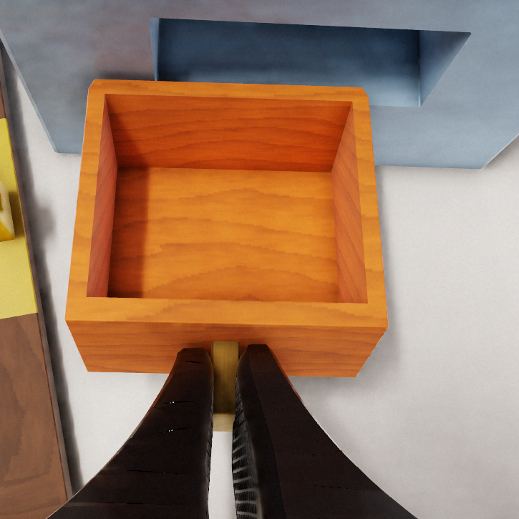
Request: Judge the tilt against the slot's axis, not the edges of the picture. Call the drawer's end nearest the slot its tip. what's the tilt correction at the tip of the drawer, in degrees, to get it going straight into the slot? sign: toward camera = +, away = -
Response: +14°

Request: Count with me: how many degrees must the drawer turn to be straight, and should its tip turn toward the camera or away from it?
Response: 14 degrees, toward the camera.

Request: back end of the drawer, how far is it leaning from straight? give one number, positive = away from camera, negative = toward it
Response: -14°

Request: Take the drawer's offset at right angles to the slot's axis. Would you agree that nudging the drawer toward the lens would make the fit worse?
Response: No

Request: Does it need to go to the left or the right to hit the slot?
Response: right

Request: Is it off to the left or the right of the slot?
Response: left

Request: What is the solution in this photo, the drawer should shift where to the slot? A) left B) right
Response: B
